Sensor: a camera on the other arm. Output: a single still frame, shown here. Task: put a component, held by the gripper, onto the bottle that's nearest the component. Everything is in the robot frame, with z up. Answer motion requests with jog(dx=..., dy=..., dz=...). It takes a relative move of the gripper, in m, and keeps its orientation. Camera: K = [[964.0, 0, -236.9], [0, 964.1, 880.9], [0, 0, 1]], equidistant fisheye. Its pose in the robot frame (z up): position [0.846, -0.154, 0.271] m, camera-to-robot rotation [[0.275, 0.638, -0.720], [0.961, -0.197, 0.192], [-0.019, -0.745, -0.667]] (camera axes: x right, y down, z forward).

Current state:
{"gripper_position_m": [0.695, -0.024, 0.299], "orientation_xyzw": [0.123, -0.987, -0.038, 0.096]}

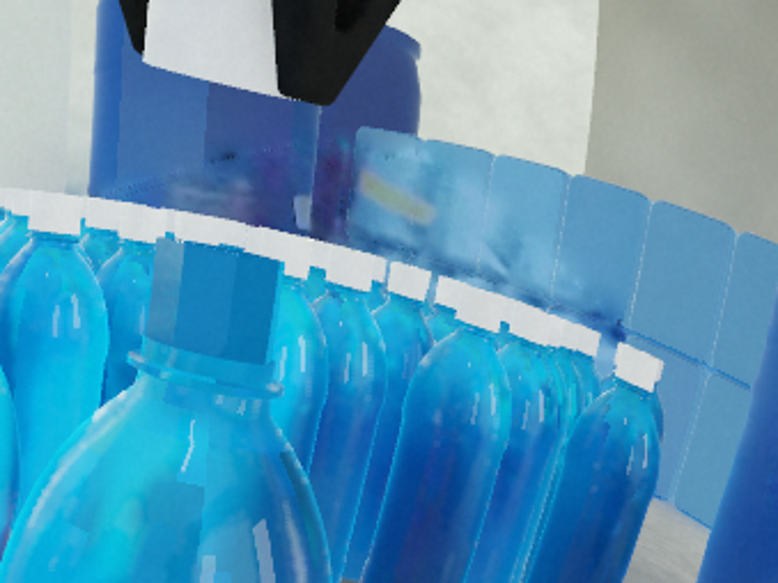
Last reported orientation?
[0.123, -0.987, -0.038, 0.096]
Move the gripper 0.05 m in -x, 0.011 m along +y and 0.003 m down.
jog(dx=-0.050, dy=0.011, dz=-0.003)
